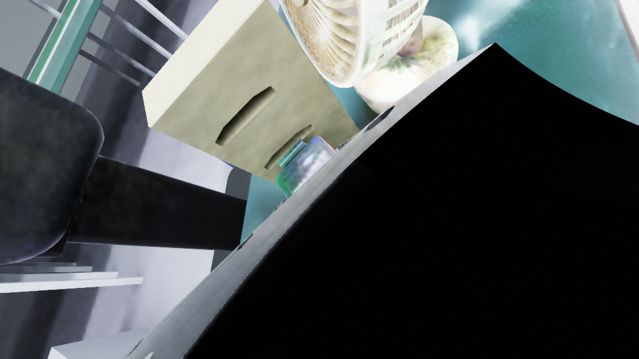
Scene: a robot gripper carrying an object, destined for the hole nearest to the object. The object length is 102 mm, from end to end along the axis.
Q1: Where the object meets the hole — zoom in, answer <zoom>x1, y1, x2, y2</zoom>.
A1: <zoom>230, 110, 340, 220</zoom>
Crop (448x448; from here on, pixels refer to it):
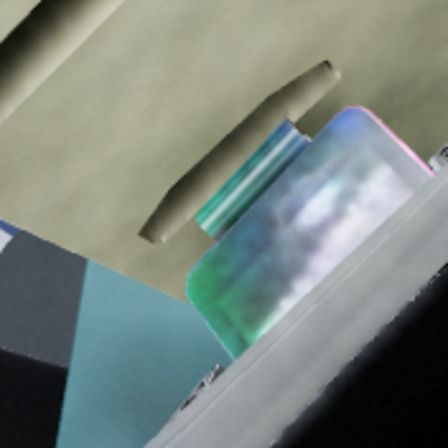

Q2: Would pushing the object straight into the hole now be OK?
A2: Not yet. Tilt the object's back end 6 degrees to the left and 3 degrees nearer to the camera, pivoting on its leading end. Then push it straight in.
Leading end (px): (244, 168)
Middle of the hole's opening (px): (234, 153)
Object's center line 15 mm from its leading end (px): (287, 217)
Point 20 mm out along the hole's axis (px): (278, 221)
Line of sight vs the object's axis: 52 degrees
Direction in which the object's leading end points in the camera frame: [-0.59, -0.66, 0.47]
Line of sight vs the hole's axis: 48 degrees
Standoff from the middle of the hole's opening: 5.0 mm
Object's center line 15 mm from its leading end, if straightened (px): (278, 220)
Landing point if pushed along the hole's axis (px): (234, 152)
